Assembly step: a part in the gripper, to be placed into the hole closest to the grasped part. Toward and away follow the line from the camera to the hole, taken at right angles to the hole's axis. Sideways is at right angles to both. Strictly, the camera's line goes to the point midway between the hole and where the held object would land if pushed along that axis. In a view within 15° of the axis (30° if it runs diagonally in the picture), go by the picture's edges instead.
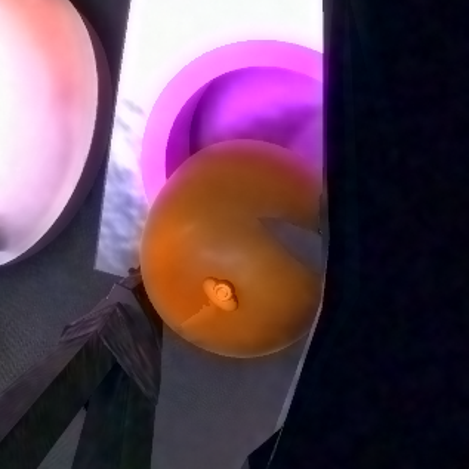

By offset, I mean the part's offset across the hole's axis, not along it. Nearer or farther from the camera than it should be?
farther
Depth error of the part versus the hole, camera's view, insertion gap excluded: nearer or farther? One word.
farther
